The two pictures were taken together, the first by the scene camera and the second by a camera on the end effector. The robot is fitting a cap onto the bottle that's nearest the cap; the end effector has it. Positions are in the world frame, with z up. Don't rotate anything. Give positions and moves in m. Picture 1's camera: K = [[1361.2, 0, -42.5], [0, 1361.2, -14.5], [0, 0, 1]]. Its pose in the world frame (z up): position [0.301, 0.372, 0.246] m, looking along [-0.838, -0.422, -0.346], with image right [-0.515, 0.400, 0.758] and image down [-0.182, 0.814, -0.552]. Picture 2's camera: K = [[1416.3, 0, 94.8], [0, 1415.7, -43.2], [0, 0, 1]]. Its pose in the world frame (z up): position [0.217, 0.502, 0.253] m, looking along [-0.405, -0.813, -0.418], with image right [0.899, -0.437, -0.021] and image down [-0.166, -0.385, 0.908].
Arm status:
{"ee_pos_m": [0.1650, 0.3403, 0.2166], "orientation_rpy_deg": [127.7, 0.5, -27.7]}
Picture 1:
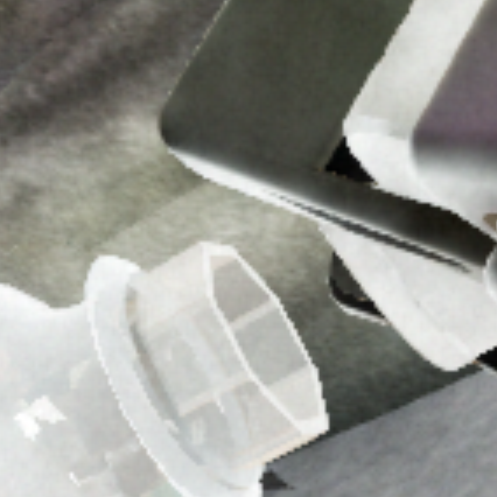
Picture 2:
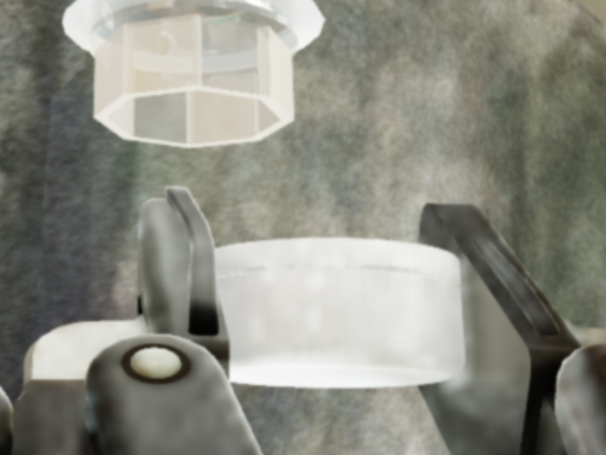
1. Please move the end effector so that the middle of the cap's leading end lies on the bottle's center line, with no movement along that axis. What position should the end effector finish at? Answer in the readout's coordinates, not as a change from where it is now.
[0.1507, 0.3423, 0.2166]
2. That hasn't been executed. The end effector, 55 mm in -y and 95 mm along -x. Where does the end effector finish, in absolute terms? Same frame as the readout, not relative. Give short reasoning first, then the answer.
Now at [0.1650, 0.3403, 0.2166]
Move by [-0.0950, -0.0550, 0.0000]
x: 0.1650 - 0.0950 = 0.0700
y: 0.3403 - 0.0550 = 0.2853
z: 0.2166 + 0.0000 = 0.2166
=> [0.0700, 0.2853, 0.2166]
